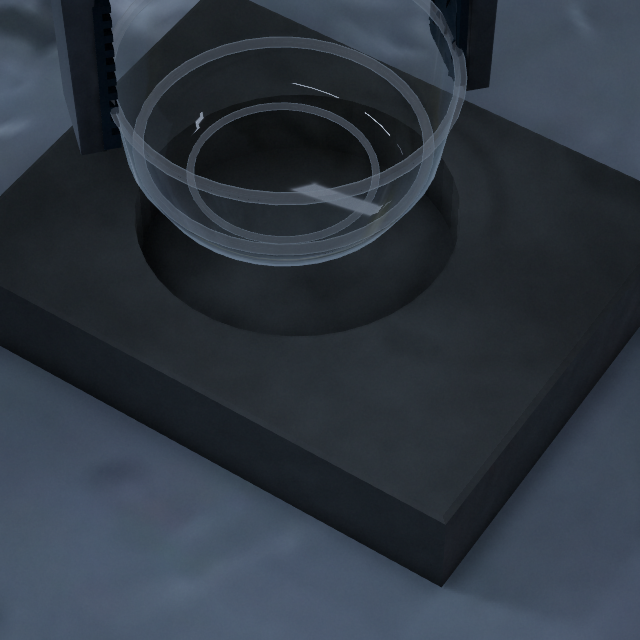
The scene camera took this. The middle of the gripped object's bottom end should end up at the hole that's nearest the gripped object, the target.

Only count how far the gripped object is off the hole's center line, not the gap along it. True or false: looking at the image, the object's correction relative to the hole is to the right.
True

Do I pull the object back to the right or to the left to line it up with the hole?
right

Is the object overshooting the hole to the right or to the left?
left

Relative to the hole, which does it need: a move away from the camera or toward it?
toward

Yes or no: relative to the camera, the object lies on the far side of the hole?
Yes
